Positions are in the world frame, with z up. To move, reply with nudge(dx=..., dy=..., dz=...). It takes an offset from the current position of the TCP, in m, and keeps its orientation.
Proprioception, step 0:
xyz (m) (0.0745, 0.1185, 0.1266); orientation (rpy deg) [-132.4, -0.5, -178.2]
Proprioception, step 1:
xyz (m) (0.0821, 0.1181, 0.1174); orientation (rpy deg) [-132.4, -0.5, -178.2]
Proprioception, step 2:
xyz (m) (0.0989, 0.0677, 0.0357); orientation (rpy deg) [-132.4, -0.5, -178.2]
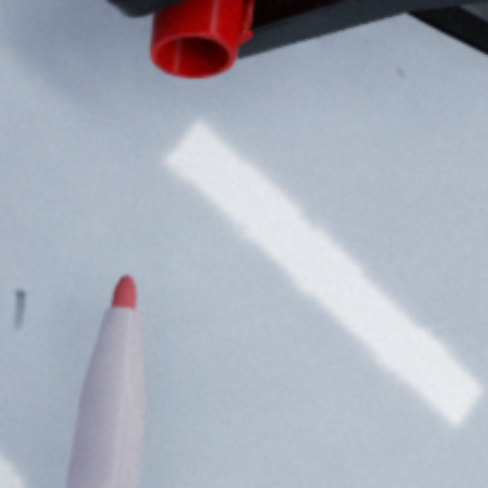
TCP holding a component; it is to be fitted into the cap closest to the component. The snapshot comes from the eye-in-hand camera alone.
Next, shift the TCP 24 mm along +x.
nudge(dx=0.0240, dy=0.0000, dz=0.0000)
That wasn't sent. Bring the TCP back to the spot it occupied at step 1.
nudge(dx=-0.0168, dy=0.0504, dz=0.0817)
